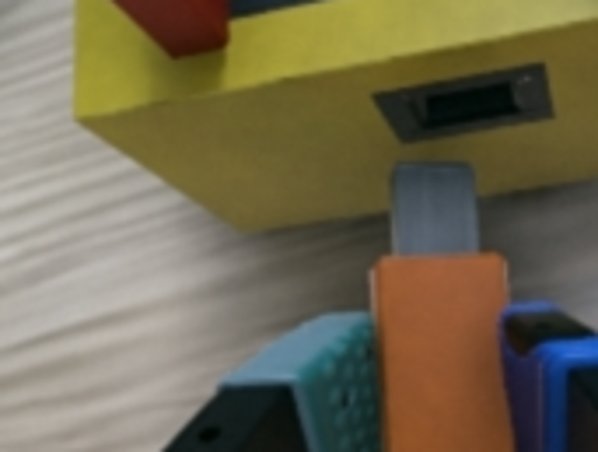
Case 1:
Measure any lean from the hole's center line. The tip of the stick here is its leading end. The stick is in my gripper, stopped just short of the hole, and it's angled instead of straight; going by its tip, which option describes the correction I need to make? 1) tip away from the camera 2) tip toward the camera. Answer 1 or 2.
1

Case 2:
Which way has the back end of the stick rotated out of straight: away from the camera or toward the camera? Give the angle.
Away from the camera, 13°

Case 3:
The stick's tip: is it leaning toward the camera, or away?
toward

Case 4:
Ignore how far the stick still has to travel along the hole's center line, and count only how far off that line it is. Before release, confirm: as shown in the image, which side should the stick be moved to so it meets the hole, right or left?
Right

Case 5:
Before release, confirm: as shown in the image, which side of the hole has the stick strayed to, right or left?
Left

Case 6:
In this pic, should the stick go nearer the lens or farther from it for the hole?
Nearer
